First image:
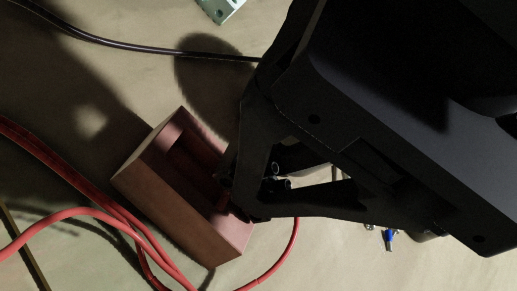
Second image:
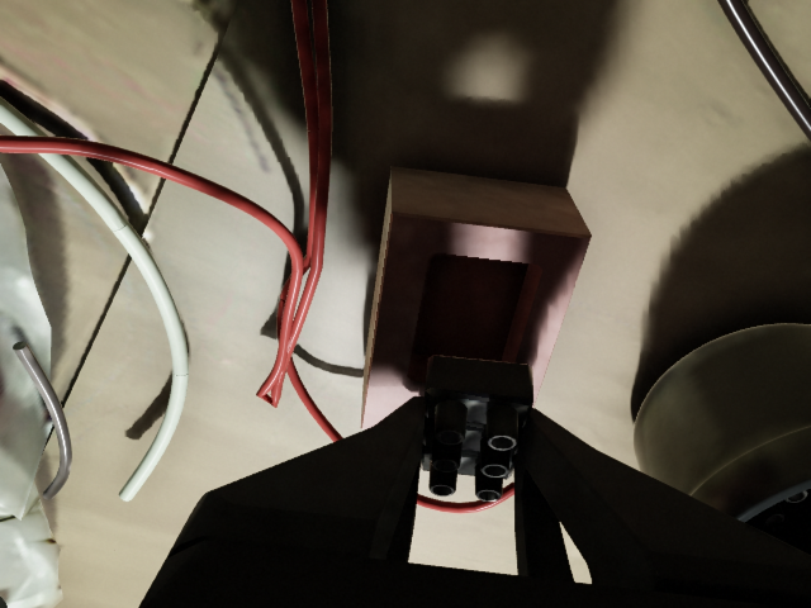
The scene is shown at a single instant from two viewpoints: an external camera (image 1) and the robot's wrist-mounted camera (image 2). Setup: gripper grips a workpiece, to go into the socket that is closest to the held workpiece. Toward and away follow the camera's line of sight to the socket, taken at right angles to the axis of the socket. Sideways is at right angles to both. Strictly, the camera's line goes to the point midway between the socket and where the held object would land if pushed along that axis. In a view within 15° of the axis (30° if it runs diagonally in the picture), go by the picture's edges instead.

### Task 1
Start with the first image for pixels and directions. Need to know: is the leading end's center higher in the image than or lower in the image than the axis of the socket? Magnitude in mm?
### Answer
13.8 mm lower

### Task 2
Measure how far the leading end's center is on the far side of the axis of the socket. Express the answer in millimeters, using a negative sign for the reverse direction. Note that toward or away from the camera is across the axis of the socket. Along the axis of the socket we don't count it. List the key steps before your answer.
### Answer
The first image: leading end at x=240, y=183, socket at x=204, y=168
The second image: leading end at x=472, y=400, socket at x=471, y=326
Let g be the gap along the axis, d the offset away from the first image's camera, and s the offset downward in the first image
s ≈ 13.8 mm
In the first image it looks 9.2 mm out along the axis: 0.73 g + 0.69 d - 0.03 s = 9.2
In the second image it looks -2.3 mm across the axis (right is positive): 0.78 d - 0.62 s = -2.3
Solving: g = 5.6 mm, d = 8.0 mm
Final answer: 8.0

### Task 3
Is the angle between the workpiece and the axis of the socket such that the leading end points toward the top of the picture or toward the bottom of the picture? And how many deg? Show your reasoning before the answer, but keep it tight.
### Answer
Leading end at x=240, y=183
10 mm back along its center line: x=259, y=179
If it were straight, that would be at x=256, y=173
The difference has a component of 6.0 px toward the bottom of the picture
At about 2.41 px/mm, that's 6.0 / 2.41 = 2.5 mm
Its back end leans asin(2.5 / 10) = 14° that way, so its leading end points toward the top of the picture
Final answer: 14 degrees up

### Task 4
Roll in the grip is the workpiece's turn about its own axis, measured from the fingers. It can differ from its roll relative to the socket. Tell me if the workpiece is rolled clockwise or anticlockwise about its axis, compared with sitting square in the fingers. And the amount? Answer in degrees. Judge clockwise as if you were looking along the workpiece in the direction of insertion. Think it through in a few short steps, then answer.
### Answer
Across its leading end, its midline runs from x=219, y=158 to x=260, y=206
Square in the fingers, that would run from x=219, y=158 to x=260, y=206
So it's rolled about 0°
Final answer: 0 degrees

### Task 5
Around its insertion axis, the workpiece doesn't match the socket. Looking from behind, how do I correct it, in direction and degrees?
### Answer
Clockwise by 6°
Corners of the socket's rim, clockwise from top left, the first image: x=187, y=125, x=240, y=177, x=221, y=213, x=162, y=157
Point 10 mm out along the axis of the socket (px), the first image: x=218, y=158
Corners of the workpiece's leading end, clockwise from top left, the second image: x=428, y=350, x=533, y=361, x=510, y=443, x=421, y=434
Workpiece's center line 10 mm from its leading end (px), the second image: x=471, y=440
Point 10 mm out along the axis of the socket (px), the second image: x=476, y=355
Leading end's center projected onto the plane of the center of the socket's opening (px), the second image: x=470, y=383
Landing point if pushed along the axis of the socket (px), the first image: x=232, y=188

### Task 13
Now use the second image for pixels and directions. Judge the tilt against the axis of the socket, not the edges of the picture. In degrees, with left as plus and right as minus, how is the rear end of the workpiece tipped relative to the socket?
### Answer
+9°

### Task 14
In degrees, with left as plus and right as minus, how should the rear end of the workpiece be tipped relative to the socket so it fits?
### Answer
-9°
